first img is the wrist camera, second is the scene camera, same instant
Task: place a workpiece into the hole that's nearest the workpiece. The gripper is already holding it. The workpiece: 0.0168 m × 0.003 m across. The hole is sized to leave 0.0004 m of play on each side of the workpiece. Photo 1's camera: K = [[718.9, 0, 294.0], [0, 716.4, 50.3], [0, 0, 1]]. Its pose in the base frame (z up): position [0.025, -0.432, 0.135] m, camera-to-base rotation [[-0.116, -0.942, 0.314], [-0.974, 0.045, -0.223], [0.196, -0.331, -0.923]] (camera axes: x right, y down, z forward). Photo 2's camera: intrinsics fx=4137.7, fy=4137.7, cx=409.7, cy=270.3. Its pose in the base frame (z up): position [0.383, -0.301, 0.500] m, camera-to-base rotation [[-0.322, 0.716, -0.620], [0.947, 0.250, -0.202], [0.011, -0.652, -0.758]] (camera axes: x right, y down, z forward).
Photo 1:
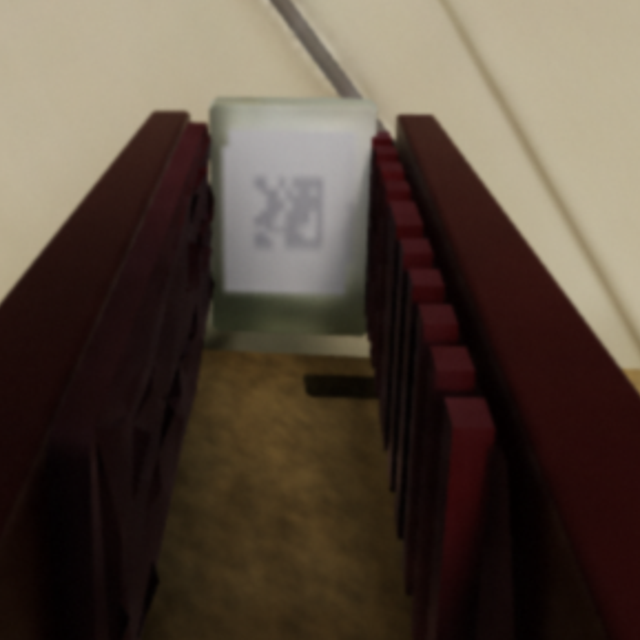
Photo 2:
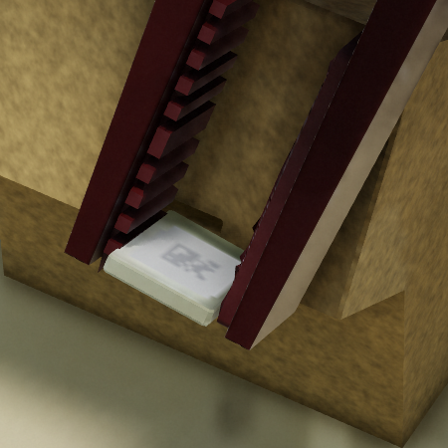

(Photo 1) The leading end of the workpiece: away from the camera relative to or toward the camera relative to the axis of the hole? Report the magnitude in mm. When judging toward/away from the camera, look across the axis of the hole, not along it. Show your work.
Photo 1: leading end at x=290, y=328, hole at x=379, y=387
Photo 2: leading end at x=216, y=244, hole at x=168, y=210
Let g be the gap along the axis, d the offset away from photo 1's camera, and s the offset to the right in photo 1
s ≈ -10.9 mm
In photo 1 it looks 3.1 mm out along the axis: 0.8 g + 0.6 d + 0.05 s = 3.1
In photo 2 it looks 6.9 mm across the axis (down is positive): 0.53 d - 0.85 s = 6.9
Solving: g = 7.9 mm, d = -4.5 mm
=> toward, 4.5 mm
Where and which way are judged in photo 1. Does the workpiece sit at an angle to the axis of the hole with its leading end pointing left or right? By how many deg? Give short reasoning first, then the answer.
Leading end at x=290, y=328
20 mm back along its center line: x=293, y=154
If it were straight, that would be at x=319, y=158
The difference has a component of 26.6 px left
At about 9.8 px/mm, that's 26.6 / 9.8 = 2.7 mm
Its back end leans asin(2.7 / 20) = 8° that way, so its leading end points right
=> right, 8 degrees
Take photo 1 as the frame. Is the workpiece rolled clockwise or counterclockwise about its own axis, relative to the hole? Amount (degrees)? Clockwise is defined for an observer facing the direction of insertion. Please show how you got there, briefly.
Across its leading end, its midline runs from x=212, y=326 to x=367, y=330
Matched to the hole, that would run from x=212, y=333 to x=365, y=323
So it's rolled about 9° clockwise
=> clockwise, 9 degrees
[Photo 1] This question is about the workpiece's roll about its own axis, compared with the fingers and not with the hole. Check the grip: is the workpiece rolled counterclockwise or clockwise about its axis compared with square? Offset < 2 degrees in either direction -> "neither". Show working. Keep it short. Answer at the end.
Across its leading end, its midline runs from x=212, y=326 to x=367, y=330
Square in the fingers, that would run from x=212, y=326 to x=367, y=329
So it's rolled about 1° clockwise
=> neither
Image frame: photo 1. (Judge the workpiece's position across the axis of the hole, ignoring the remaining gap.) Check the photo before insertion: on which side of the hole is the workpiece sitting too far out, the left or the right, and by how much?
The left, 10.9 mm
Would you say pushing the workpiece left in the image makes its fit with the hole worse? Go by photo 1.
Yes
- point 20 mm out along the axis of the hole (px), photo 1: x=412, y=231
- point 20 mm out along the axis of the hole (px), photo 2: x=106, y=233
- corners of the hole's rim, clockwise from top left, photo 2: x=120, y=176, x=224, y=220, x=217, y=243, x=114, y=199
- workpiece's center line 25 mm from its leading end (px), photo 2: x=158, y=289
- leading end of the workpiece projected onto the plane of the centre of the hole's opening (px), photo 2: x=239, y=234
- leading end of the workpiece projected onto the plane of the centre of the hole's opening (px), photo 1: x=279, y=388
